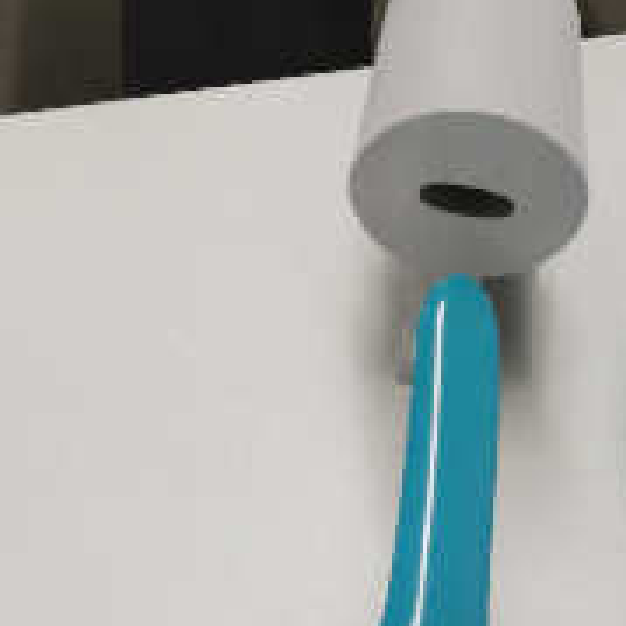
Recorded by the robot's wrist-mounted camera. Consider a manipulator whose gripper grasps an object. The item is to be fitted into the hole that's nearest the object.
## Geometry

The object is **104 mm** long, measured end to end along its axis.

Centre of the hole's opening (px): x=466, y=201
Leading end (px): x=460, y=277
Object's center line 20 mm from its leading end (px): x=451, y=407
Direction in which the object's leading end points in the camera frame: [0.09, -0.74, 0.66]
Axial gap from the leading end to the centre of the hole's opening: 10.5 mm
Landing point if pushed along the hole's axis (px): x=465, y=224
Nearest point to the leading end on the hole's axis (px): x=461, y=254
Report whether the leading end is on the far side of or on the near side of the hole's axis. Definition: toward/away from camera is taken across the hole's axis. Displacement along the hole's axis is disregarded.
Far side
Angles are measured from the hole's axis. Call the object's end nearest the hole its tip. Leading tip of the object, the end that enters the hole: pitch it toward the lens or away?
Away
